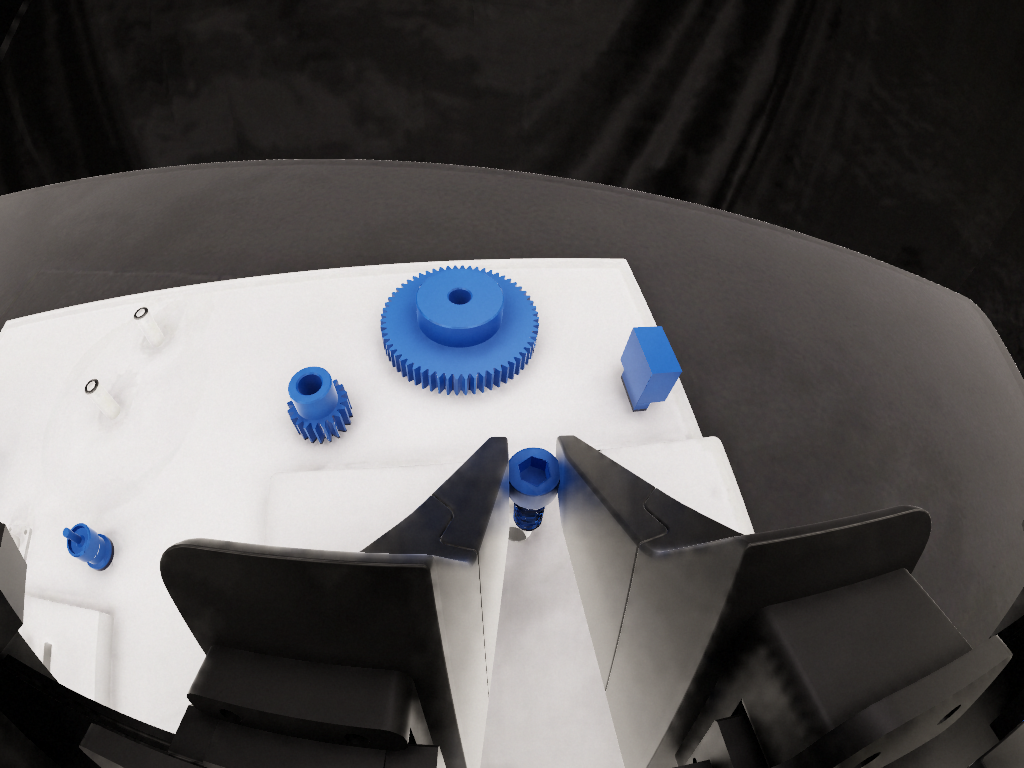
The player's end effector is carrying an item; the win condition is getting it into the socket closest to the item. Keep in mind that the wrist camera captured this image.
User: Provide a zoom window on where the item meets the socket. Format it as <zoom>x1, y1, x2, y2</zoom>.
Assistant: <zoom>450, 450, 550, 550</zoom>
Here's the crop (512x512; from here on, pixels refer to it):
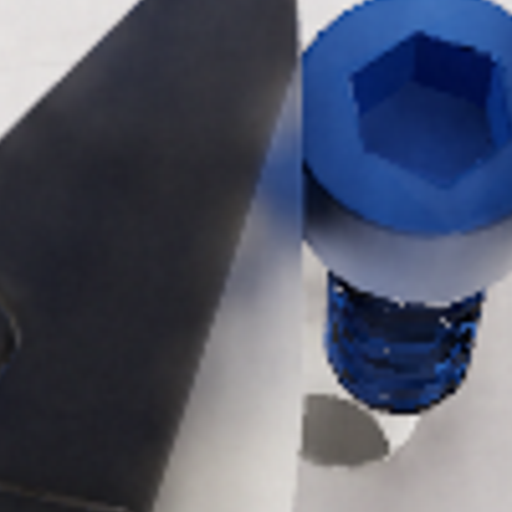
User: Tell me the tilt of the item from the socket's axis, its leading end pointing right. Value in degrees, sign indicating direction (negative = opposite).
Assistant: 4
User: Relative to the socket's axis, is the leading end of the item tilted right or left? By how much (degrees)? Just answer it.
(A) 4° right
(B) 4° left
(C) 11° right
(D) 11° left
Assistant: A
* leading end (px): (398, 346)
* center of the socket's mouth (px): (340, 390)
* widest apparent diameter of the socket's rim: 160 px
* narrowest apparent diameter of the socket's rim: 150 px
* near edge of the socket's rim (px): (317, 463)
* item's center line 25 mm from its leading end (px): (426, 134)
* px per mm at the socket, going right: 17.9
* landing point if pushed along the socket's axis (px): (383, 391)
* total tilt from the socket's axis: 4°
